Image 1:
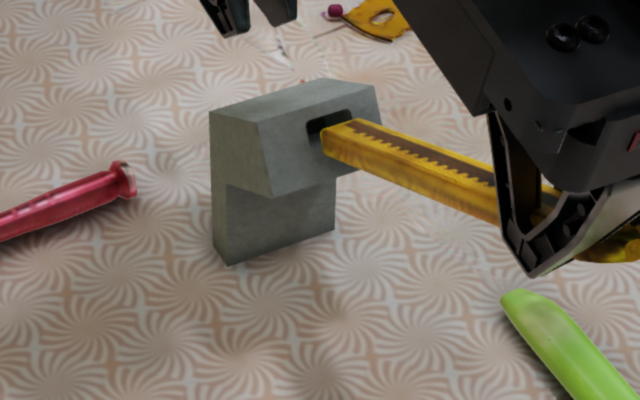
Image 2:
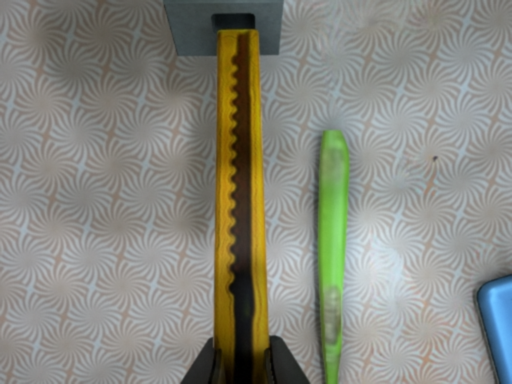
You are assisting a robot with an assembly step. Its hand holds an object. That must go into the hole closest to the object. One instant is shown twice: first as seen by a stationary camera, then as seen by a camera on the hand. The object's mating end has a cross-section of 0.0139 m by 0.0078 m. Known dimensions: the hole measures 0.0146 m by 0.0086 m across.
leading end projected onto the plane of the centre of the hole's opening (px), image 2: (238, 29)
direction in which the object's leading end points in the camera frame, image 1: [-0.45, -0.21, 0.87]
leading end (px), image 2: (238, 36)
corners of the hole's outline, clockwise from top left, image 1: (304, 121), (350, 107), (356, 136), (311, 150)
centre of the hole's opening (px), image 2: (233, 24)
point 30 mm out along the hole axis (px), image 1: (379, 139)

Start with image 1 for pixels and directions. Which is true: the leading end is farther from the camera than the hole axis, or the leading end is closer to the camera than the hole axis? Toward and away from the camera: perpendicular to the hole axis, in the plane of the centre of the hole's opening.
farther
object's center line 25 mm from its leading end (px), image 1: (384, 152)
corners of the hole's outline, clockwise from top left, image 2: (210, 13), (255, 13), (255, 34), (213, 34)

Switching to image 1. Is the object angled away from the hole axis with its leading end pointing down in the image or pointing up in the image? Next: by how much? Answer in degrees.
4° up
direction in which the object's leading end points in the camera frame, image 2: [-0.02, -0.95, 0.31]
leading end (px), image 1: (341, 135)
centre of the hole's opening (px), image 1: (330, 129)
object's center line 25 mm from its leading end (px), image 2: (238, 99)
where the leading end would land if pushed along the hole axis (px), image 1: (336, 134)

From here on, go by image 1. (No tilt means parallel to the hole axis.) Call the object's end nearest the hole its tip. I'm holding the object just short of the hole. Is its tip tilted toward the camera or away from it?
Toward the camera.

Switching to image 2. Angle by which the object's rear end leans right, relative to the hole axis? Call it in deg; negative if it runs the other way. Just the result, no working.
1
